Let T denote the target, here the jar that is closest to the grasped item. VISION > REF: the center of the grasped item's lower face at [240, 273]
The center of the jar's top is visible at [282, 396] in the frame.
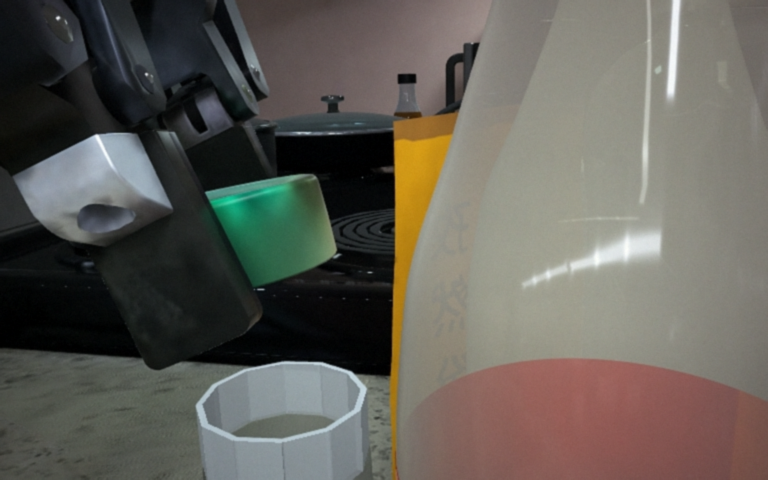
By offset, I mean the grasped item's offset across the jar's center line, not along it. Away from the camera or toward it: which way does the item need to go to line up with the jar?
toward
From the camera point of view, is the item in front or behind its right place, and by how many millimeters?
Behind, 4.7 mm
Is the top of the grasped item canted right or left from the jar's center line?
left
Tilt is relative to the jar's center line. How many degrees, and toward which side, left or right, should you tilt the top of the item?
10 degrees, right
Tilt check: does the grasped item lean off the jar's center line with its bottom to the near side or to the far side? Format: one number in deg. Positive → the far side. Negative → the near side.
-6
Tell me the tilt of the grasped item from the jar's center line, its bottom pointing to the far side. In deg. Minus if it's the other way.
-6
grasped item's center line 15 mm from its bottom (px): [222, 205]
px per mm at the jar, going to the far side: 2.1
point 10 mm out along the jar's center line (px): [279, 354]
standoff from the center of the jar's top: 27.2 mm
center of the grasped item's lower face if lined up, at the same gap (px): [273, 277]
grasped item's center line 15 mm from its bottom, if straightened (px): [234, 204]
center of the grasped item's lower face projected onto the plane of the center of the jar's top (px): [250, 390]
